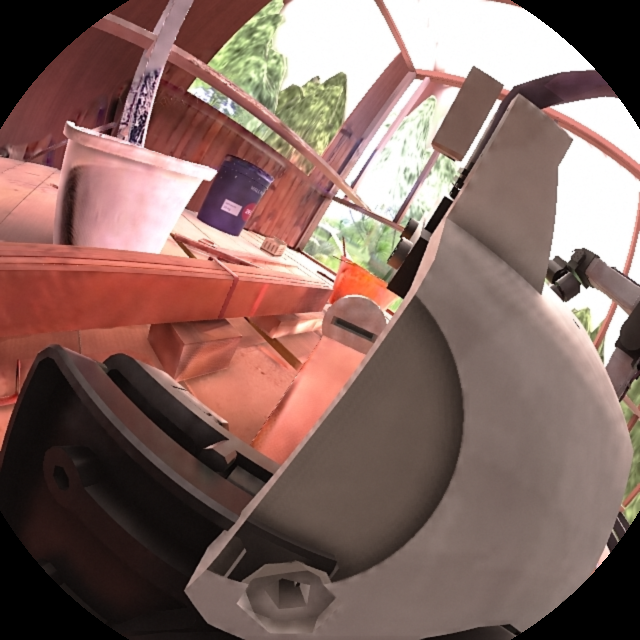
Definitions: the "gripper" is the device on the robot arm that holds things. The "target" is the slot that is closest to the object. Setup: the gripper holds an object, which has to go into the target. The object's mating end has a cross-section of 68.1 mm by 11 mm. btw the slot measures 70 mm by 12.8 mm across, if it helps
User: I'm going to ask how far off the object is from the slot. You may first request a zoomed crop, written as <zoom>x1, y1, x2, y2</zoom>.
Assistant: <zoom>280, 290, 420, 430</zoom>
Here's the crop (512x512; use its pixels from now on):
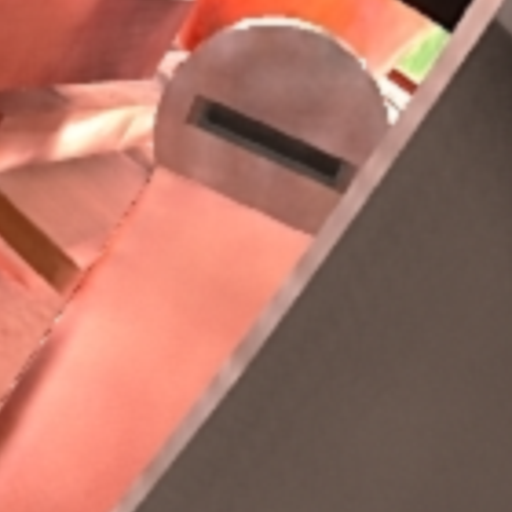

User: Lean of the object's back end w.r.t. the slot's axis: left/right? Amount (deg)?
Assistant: 2.6° left

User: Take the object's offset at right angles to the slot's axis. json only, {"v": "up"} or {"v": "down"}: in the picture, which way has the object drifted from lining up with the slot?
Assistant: {"v": "up"}

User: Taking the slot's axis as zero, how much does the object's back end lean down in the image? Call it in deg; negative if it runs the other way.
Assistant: 3.3

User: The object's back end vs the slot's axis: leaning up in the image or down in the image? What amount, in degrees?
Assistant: 3.3° down

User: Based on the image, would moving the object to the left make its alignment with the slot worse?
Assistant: No
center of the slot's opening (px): (271, 144)
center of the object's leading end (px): (262, 233)
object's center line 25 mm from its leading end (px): (252, 270)
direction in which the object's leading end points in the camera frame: [0.21, -0.26, 0.94]

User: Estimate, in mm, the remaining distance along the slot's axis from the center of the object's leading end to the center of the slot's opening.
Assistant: Hard to tell from nearly end-on: about 136 to 180 mm. A look from the side would help.
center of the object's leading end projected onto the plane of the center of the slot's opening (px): (279, 109)
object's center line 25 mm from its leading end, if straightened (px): (257, 265)
